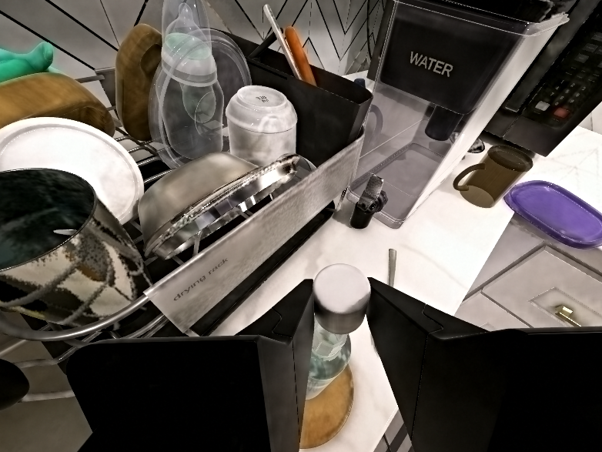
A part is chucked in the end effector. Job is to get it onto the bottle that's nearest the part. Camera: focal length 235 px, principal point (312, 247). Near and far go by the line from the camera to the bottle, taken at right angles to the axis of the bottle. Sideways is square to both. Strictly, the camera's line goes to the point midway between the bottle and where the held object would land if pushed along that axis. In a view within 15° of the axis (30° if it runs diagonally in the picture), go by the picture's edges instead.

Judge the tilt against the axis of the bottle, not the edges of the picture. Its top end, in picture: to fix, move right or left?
right
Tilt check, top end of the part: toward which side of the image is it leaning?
Left
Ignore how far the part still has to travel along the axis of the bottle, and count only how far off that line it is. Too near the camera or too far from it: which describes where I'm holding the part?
Too far from it.
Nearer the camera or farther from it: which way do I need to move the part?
Nearer the camera.
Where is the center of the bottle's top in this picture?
(331, 329)
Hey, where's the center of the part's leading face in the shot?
(339, 309)
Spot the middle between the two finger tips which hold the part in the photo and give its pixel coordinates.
(333, 289)
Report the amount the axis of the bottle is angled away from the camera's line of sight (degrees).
22
